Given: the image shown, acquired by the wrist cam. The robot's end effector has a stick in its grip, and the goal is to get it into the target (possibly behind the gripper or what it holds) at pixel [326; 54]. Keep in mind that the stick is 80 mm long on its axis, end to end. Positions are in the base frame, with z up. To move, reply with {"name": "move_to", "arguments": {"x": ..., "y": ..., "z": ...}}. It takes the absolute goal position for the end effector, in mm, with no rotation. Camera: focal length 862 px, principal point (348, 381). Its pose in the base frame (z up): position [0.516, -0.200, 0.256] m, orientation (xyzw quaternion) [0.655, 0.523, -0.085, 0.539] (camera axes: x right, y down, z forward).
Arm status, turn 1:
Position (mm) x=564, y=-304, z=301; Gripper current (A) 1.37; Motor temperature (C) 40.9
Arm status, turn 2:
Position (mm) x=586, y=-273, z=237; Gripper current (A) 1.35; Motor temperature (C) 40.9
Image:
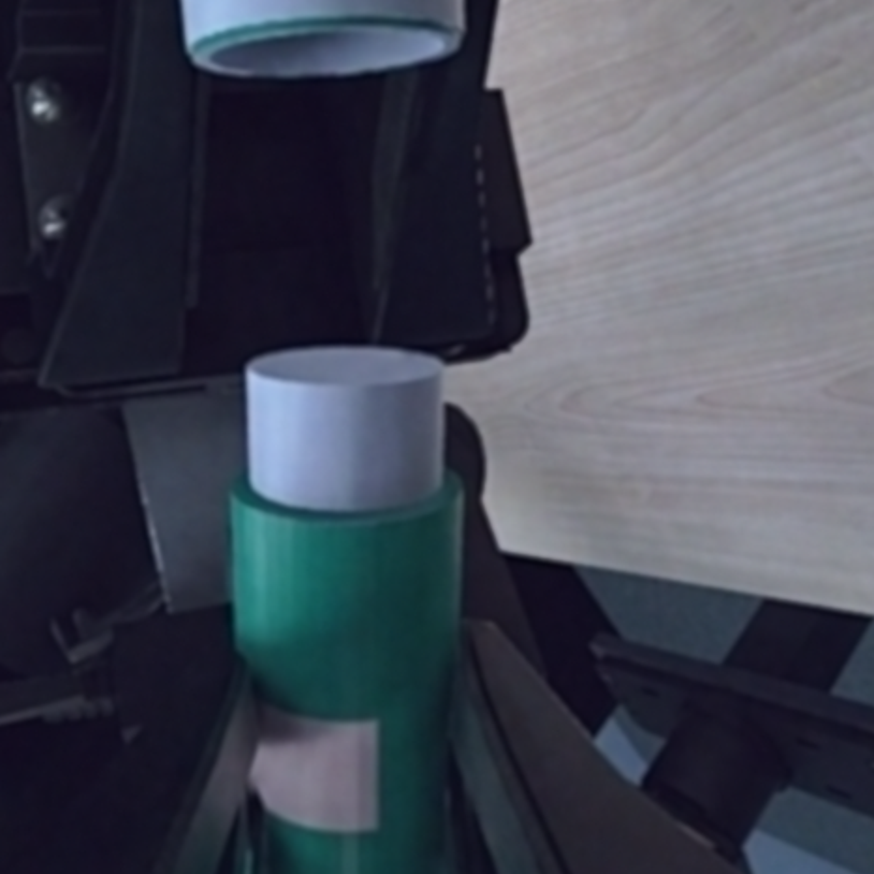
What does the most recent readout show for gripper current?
1.35 A
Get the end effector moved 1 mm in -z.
{"name": "move_to", "arguments": {"x": 586, "y": -273, "z": 236}}
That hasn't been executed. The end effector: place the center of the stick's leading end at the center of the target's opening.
{"name": "move_to", "arguments": {"x": 559, "y": -270, "z": 225}}
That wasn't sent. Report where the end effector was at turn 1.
x=564, y=-304, z=301
